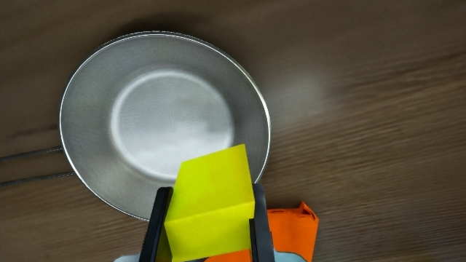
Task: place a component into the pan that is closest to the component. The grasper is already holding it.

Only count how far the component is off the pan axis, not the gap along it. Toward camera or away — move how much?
3 mm toward the camera.
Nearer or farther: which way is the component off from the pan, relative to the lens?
Farther
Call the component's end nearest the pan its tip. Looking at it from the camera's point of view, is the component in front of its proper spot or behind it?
behind
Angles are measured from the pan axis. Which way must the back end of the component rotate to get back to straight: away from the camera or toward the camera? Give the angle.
Toward the camera, 5°
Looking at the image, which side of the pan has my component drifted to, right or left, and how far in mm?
Right, 31 mm
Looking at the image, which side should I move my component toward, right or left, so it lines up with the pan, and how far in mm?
Left, 31 mm
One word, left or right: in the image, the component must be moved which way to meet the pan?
left
